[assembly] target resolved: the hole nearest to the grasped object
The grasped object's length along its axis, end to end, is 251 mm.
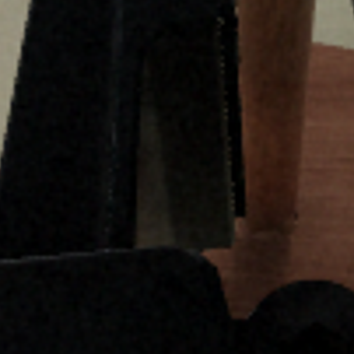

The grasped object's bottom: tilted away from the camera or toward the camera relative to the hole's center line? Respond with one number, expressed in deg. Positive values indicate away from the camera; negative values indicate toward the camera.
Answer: 33

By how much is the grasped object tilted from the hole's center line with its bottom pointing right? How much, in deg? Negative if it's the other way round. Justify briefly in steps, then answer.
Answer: Bottom at (272, 197)
50 mm back along its center line: (273, 123)
If it were straight, that would be at (270, 7)
The difference has a component of 1.9 px right
At about 4.78 px/mm, that's 1.9 / 4.78 = 0.4 mm
Its tail end leans asin(0.4 / 50) = 0° that way
So: 0

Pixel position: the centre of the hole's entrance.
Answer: (269, 216)

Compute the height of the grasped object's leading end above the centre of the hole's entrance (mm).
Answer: 5.2 mm

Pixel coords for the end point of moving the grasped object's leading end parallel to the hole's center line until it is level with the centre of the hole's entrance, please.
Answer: (272, 216)
